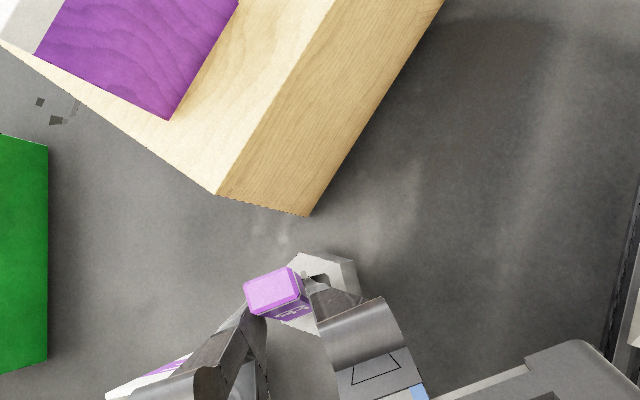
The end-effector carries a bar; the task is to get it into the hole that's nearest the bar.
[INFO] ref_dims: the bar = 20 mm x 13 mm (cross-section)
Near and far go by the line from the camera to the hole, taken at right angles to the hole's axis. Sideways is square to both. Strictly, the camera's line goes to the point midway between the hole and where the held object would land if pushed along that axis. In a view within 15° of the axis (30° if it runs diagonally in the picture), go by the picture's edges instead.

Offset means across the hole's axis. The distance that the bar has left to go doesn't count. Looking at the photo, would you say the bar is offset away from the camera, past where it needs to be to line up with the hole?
Yes
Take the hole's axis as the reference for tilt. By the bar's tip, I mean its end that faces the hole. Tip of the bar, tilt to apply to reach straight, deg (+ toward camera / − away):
10.3°
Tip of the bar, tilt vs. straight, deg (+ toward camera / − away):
-10.3°
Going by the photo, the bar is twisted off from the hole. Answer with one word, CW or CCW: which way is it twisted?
CCW
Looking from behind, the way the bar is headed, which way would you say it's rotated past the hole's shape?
Counterclockwise.
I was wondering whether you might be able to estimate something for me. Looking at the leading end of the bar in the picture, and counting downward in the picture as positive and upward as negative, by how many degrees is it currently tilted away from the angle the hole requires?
+9.1°
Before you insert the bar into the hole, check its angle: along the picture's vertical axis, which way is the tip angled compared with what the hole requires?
Down
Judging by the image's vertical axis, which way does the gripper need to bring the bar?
Up
